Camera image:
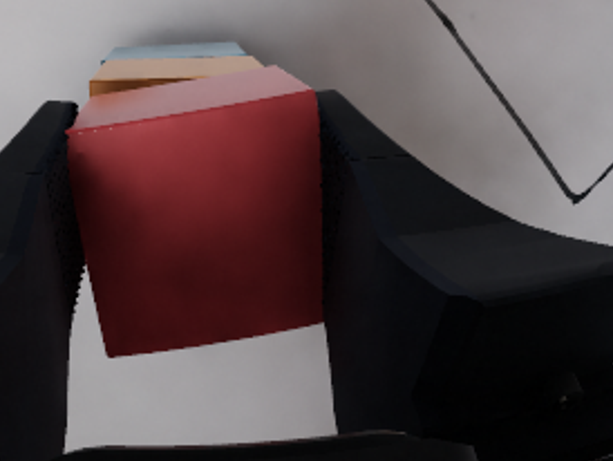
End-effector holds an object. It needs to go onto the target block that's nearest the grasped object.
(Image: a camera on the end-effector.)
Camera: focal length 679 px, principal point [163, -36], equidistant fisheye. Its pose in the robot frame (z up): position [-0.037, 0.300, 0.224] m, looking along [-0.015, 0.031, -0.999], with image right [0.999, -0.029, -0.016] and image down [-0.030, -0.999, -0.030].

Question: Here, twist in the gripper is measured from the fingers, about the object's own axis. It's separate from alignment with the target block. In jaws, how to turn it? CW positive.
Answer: +8.4°

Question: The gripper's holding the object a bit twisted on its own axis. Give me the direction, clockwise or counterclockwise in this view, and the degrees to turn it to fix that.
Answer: Clockwise, 8.4°

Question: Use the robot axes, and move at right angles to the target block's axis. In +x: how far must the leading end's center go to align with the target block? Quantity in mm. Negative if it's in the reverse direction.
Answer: -3.3

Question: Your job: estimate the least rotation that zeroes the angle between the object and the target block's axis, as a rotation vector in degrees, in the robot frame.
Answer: [1, 0, 0]

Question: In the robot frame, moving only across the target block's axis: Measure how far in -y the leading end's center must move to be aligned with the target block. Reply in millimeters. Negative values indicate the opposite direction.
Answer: -0.3

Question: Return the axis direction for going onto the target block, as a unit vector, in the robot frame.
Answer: [0.00, 0.00, -1.00]

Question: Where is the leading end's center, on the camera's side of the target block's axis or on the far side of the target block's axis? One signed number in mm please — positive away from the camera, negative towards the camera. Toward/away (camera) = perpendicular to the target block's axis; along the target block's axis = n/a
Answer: 0.5

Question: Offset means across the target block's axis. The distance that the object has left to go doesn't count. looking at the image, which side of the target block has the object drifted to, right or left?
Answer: right

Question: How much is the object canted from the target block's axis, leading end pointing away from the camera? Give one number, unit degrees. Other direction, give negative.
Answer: 1.0

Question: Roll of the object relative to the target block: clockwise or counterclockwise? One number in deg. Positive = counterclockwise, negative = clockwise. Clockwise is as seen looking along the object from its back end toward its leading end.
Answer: 7.9

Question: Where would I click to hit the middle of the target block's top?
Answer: [183, 167]

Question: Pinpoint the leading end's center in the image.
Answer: [198, 171]

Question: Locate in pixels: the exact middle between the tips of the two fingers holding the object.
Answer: [193, 130]

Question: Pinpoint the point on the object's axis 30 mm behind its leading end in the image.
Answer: [205, 215]

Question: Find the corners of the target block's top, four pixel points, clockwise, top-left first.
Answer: [86, 78], [274, 73], [275, 248], [94, 253]

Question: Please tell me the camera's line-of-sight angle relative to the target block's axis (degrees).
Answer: 15.5°

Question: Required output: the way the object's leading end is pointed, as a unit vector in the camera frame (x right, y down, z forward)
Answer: [0.01, 0.05, 1.00]

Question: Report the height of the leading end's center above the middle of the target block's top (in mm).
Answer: 2.9 mm

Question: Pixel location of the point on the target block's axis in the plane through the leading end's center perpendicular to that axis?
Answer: [183, 171]

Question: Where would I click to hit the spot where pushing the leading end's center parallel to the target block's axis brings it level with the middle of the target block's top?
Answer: [198, 168]
